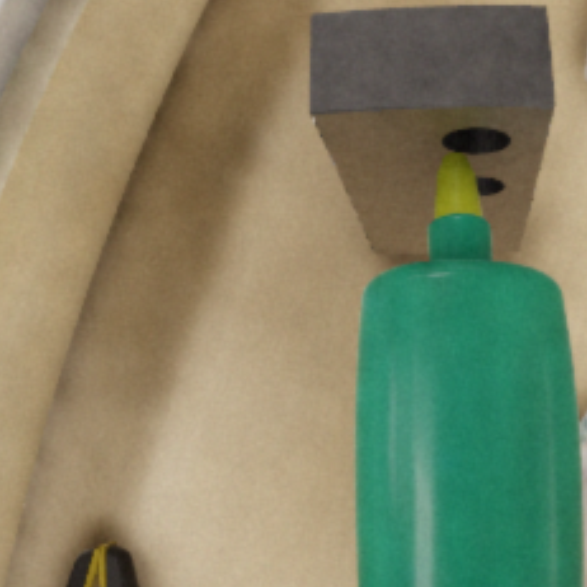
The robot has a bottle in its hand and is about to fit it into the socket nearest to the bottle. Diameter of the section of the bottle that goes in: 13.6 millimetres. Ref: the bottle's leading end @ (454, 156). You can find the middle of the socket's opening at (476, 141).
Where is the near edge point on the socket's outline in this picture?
(476, 127)

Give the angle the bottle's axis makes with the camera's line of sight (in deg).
62 degrees

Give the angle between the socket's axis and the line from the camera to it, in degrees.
66 degrees

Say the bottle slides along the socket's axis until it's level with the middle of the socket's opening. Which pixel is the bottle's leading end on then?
(454, 145)

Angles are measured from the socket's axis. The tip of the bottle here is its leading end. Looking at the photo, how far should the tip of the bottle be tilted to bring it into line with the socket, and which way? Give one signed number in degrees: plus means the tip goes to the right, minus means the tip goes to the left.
2°

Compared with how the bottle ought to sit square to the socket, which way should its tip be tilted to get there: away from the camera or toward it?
Toward it

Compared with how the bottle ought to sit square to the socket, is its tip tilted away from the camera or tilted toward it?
Away from the camera

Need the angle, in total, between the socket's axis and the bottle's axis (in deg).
5 degrees
